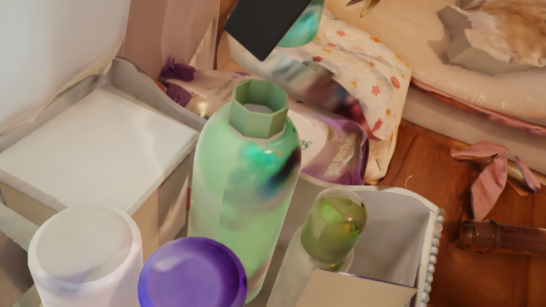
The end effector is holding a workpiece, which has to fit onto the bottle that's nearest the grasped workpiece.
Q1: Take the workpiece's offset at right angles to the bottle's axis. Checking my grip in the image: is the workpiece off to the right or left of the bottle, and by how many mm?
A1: Right, 2.5 mm

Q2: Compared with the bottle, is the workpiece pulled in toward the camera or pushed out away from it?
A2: Pushed out

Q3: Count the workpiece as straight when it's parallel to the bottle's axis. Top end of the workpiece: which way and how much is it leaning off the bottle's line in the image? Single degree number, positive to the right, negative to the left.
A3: -4°

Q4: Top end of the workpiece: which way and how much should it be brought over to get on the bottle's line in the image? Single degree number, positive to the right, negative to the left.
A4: 4°

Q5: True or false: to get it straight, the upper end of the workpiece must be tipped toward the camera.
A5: False
